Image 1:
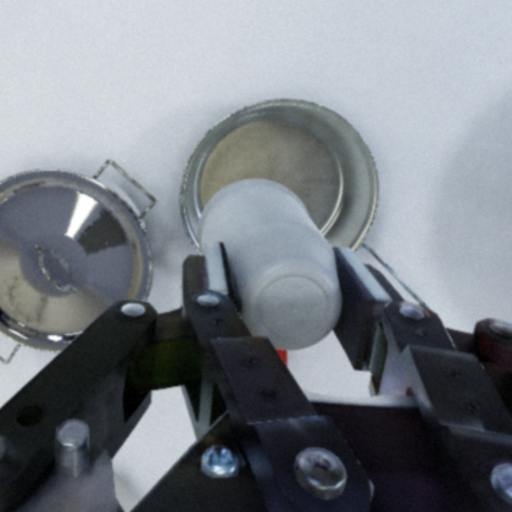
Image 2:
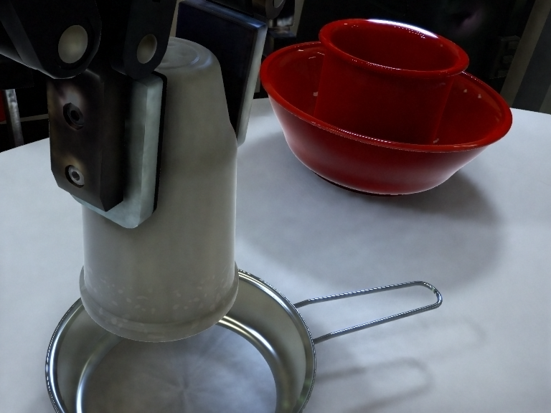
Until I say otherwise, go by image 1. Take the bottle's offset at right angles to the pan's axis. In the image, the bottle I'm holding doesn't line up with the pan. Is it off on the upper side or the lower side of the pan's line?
lower
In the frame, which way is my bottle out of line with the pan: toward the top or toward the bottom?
bottom
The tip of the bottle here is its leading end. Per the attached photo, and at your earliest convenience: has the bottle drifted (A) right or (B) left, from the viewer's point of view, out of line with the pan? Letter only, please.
B
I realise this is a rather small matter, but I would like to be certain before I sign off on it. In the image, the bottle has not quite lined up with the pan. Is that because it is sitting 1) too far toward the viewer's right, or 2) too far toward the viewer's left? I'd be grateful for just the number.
2
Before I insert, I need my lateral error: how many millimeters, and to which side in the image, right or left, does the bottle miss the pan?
19.9 mm, left
